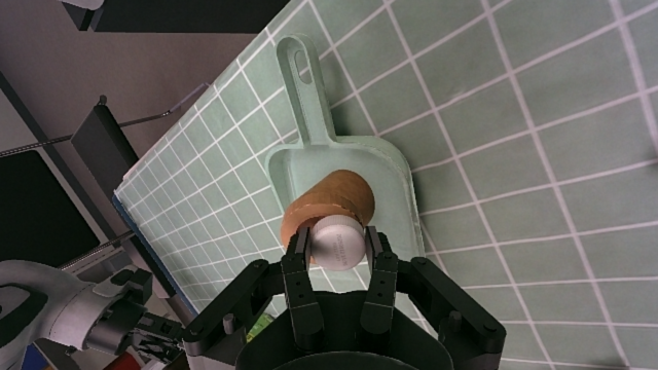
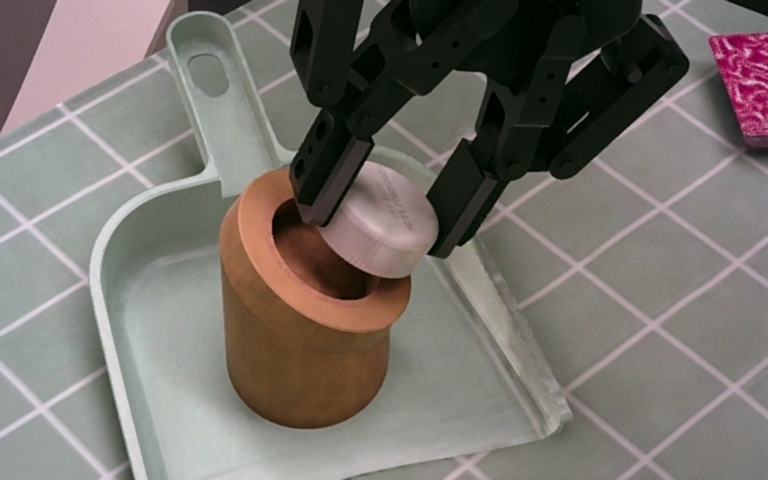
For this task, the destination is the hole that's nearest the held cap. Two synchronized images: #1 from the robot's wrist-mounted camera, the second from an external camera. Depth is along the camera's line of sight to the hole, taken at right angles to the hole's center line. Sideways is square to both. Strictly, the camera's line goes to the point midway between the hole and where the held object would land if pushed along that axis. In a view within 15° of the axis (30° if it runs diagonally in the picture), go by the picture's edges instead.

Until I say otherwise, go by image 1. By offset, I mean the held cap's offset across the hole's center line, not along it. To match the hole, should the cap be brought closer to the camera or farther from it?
Farther

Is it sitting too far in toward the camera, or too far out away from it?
Too far in toward the camera

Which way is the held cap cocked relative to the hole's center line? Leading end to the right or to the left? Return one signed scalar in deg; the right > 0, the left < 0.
0

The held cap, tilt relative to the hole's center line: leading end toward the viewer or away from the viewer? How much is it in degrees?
away, 8°

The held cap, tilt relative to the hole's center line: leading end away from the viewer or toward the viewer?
away

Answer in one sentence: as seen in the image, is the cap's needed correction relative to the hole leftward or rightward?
Its needed correction is leftward.
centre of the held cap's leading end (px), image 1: [337, 237]
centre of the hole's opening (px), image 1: [322, 236]
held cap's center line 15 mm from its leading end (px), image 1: [338, 249]
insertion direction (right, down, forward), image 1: [0.00, -0.55, 0.84]
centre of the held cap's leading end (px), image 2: [365, 233]
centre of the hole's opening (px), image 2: [327, 247]
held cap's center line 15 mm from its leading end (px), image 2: [387, 203]
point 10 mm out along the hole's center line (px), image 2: [342, 230]
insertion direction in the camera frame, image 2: [-0.52, 0.58, 0.62]
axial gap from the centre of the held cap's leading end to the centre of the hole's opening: 6.2 mm
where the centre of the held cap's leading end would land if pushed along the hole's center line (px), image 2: [356, 244]
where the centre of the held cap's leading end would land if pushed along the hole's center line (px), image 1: [337, 232]

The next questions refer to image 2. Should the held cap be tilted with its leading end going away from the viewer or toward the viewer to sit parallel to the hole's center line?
away

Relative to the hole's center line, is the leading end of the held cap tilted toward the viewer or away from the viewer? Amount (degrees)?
toward, 6°
